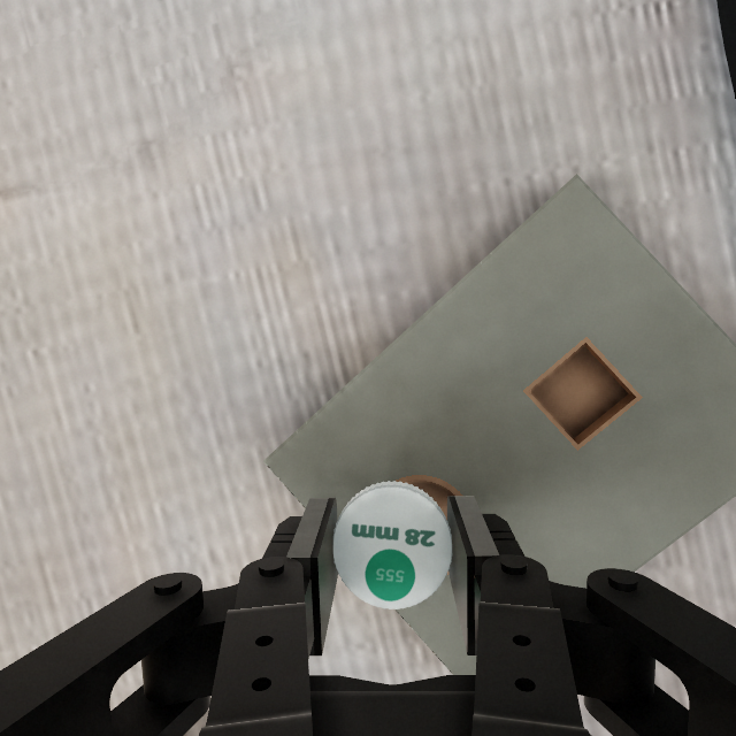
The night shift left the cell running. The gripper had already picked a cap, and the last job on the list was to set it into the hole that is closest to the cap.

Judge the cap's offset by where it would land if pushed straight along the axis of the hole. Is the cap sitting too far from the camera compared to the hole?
No
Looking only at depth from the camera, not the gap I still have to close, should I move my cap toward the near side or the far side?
Toward the far side.
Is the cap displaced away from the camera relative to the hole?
No
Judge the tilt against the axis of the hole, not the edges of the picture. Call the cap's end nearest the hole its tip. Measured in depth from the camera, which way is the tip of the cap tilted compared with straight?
Away from the camera
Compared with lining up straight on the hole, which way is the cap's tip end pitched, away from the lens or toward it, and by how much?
Away from the lens, 15.2°
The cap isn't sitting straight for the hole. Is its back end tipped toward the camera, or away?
Toward
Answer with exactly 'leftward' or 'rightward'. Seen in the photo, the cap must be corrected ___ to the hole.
rightward
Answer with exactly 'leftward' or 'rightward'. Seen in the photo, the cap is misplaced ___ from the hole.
leftward
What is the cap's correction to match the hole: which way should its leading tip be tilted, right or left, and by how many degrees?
Right, 2.8 degrees
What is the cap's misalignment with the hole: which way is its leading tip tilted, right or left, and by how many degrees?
Left, 2.8 degrees
